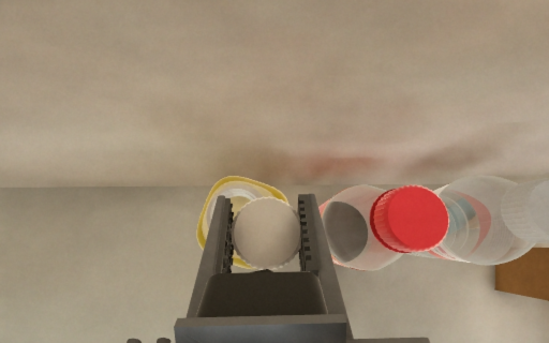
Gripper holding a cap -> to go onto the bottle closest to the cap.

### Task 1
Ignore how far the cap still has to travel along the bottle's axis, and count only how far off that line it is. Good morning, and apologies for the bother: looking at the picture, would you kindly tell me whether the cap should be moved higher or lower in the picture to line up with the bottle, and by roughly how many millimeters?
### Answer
Higher, by 11.1 mm

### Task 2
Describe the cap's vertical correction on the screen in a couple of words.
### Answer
Move it up

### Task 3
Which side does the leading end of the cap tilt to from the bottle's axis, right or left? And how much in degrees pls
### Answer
0°

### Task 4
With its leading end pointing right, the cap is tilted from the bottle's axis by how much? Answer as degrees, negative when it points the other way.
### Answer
0

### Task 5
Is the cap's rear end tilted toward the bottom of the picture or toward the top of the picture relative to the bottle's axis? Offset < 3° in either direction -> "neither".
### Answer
Up

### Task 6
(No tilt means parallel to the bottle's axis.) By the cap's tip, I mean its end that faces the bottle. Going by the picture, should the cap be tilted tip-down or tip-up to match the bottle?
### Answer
tip-up

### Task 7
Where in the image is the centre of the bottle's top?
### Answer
[236, 213]

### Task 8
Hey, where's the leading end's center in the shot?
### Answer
[267, 235]

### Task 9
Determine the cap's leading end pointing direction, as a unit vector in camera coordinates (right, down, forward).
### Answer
[-0.01, 0.31, 0.95]

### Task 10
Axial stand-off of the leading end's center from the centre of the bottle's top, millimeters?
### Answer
Can't tell exactly from nearly end-on: probably 5 to 23 mm. A side view would help.

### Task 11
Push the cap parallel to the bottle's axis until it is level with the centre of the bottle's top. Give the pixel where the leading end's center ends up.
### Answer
[267, 236]

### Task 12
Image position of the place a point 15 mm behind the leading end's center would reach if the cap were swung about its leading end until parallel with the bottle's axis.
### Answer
[267, 235]
